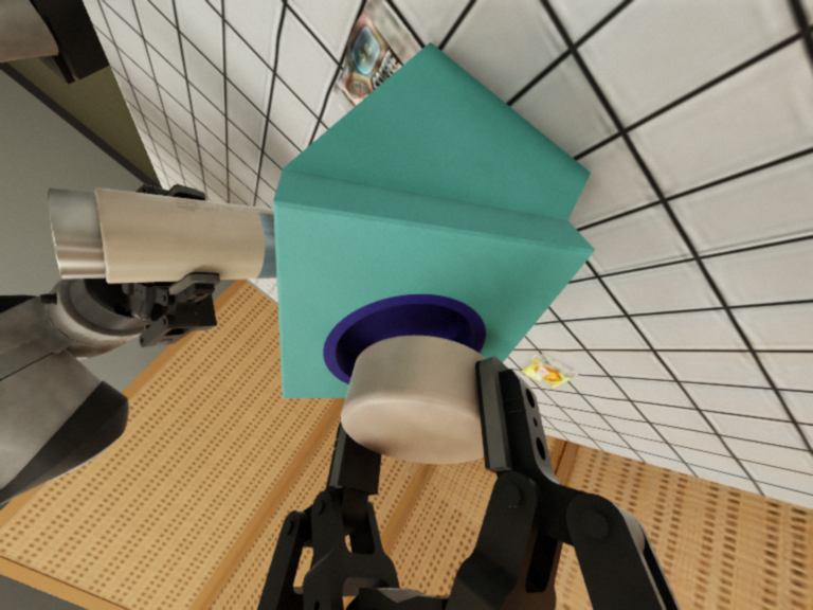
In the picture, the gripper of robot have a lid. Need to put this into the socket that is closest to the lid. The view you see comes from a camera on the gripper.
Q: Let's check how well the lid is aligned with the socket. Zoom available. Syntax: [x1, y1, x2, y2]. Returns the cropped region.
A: [240, 180, 550, 490]
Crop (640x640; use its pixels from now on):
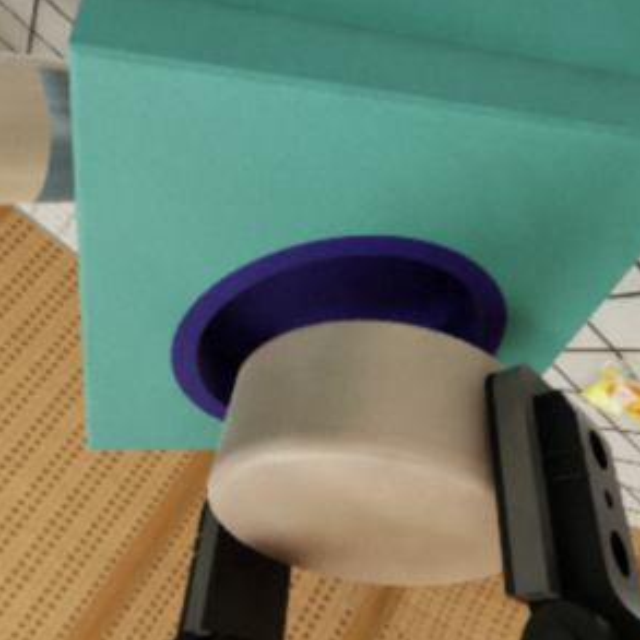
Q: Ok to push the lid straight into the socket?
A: Not yet. Swing the lid's back end 15.0° to the right and 3.1° away from the viewer, pivoting on its leading end. Move the lid 5.6 mm to the left and 1.6 mm toward the viewer. Then guide it straight in.
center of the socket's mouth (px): (343, 354)
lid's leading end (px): (379, 410)
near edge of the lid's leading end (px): (366, 318)
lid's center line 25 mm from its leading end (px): (368, 524)
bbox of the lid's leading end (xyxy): [237, 319, 528, 478]
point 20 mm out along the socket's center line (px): (356, 431)
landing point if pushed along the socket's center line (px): (367, 353)
